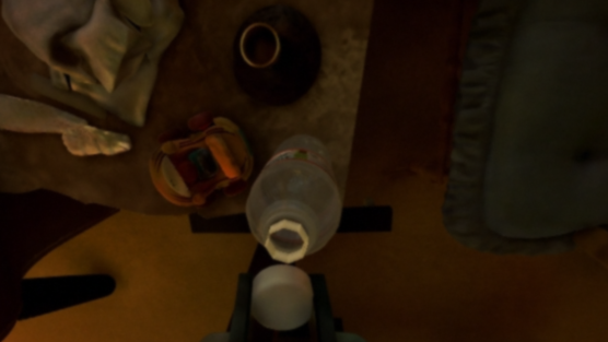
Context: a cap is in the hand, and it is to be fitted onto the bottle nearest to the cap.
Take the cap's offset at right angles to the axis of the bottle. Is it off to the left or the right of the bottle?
right

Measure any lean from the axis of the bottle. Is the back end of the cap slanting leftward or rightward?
It slants rightward.

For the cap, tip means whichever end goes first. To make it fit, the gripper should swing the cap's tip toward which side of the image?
Right

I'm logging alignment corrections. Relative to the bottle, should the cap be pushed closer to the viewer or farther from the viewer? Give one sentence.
It should be pushed closer to the viewer.
